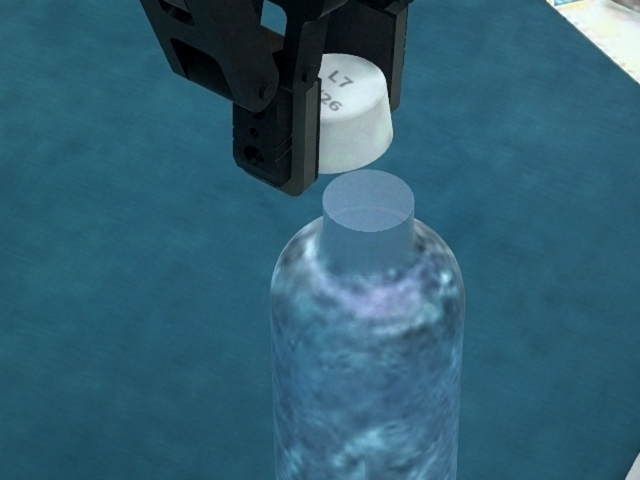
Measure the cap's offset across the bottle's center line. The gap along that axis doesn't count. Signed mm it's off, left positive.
9.9 mm

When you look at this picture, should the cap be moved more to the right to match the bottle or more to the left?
right

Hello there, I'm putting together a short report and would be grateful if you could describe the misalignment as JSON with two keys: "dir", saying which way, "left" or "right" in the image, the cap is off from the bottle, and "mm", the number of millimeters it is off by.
{"dir": "left", "mm": 9.9}

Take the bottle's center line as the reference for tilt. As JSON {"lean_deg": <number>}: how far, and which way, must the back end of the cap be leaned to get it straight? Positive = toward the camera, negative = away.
{"lean_deg": 5}

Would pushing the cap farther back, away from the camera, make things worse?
No

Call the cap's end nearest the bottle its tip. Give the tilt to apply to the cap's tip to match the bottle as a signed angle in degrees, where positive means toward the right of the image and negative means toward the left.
-6°

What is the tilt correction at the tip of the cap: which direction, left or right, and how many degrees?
Left, 6°
